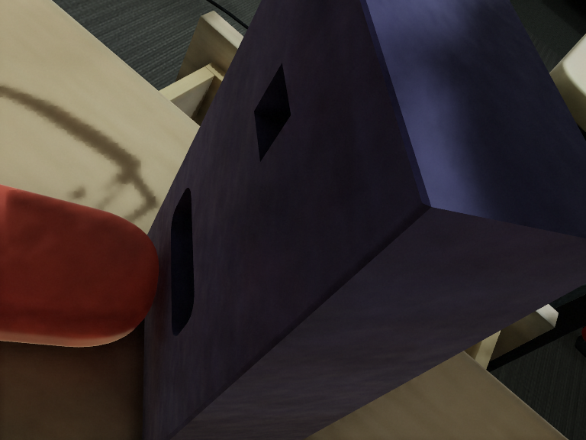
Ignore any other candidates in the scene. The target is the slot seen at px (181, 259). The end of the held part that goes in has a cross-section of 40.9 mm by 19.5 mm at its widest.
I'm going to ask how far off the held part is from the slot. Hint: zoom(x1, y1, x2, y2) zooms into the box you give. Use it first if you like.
zoom(0, 80, 360, 440)
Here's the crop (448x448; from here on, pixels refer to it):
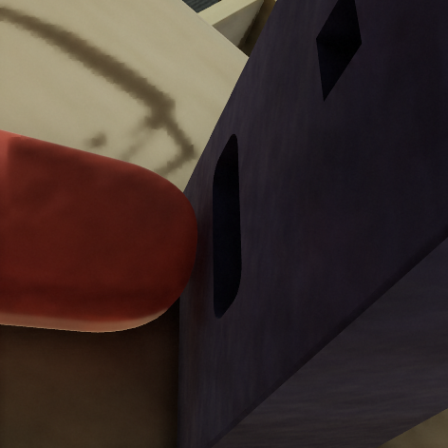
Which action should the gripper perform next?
Tilt the held part's rear end 5° down in the image, pivoting on its leading end. Roll it 7° counterclockwise, as seen from its rear end. Move the held part 9.1 mm up in the image and 19.7 mm toward the camera. Then guide it straight in.
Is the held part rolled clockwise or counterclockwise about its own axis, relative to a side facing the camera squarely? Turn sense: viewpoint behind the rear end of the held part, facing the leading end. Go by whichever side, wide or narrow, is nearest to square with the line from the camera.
Counterclockwise
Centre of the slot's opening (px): (225, 222)
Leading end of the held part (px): (189, 257)
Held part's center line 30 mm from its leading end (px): (60, 235)
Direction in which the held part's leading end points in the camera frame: [0.88, 0.23, 0.42]
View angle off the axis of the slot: 75°
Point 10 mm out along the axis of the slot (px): (181, 217)
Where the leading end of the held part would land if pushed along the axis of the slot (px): (199, 259)
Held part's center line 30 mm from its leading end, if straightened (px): (58, 245)
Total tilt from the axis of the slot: 5°
